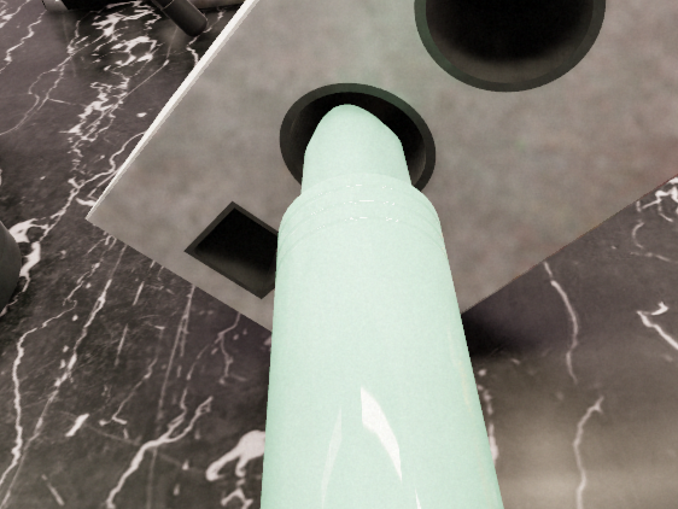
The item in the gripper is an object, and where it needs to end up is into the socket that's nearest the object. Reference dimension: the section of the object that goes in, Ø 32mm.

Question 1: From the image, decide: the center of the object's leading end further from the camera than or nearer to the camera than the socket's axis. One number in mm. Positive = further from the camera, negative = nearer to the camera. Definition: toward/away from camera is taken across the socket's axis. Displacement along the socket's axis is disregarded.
-7.4
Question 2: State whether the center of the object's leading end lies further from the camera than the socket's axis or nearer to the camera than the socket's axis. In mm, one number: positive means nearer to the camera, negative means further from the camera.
7.4
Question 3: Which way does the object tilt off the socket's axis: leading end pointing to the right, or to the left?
left
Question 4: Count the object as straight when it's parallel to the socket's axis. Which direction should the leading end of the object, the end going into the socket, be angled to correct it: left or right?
right
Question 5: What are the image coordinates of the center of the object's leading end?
(351,131)
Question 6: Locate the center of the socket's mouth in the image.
(356,151)
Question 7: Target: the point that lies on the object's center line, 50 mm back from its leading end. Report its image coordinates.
(364,288)
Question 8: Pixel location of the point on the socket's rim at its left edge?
(289,131)
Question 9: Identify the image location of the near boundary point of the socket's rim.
(373,95)
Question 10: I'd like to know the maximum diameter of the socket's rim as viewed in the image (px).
139 px
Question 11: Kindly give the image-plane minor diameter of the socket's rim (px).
109 px
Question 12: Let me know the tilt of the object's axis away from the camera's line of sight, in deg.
35 deg
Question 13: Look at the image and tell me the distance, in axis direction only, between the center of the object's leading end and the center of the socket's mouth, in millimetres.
2.5 mm
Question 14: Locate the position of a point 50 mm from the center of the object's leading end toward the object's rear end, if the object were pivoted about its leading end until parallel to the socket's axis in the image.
(303,286)
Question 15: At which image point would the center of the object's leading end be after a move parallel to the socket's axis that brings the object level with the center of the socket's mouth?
(353,125)
